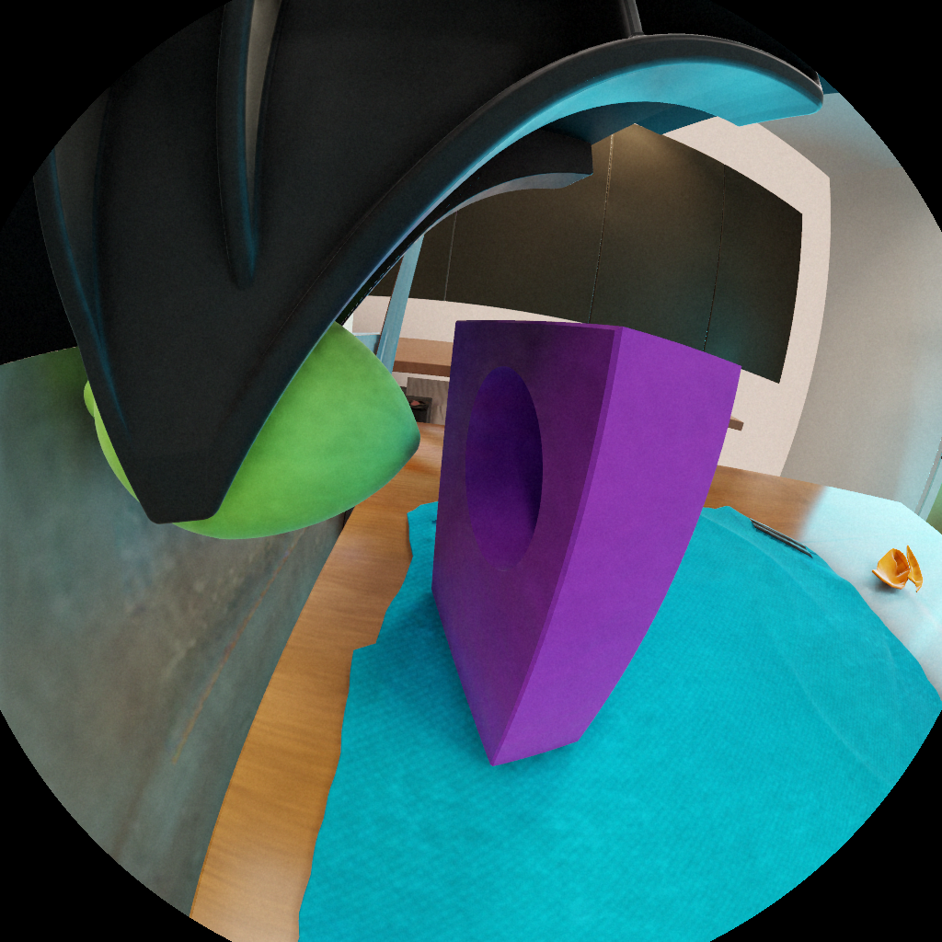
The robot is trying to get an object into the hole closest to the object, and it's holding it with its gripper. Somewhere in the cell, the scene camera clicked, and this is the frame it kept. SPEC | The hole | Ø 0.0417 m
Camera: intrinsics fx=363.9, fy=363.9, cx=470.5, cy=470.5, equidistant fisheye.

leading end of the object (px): (420, 442)
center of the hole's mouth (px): (494, 468)
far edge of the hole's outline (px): (465, 465)
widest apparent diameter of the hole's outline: 204 px
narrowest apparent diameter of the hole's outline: 77 px
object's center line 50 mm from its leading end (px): (180, 404)
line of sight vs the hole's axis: 69 degrees
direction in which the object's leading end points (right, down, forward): [0.92, 0.14, 0.36]
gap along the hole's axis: 15.0 mm
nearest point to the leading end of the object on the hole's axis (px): (421, 468)
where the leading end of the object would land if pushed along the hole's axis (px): (490, 443)
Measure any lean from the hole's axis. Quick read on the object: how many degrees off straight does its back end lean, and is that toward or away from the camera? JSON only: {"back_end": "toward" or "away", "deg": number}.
{"back_end": "toward", "deg": 4}
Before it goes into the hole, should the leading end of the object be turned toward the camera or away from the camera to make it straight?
toward
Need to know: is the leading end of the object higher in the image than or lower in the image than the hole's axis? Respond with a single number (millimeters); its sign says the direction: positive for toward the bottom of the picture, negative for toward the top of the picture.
-5.2
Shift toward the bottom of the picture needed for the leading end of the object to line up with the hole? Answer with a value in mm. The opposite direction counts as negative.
5.2
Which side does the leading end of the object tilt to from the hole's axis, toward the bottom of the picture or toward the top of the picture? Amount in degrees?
down, 9 degrees
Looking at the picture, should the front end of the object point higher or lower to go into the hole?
higher
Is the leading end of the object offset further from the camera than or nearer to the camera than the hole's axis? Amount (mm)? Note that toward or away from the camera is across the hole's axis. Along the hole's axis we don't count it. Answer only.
further, 2.1 mm
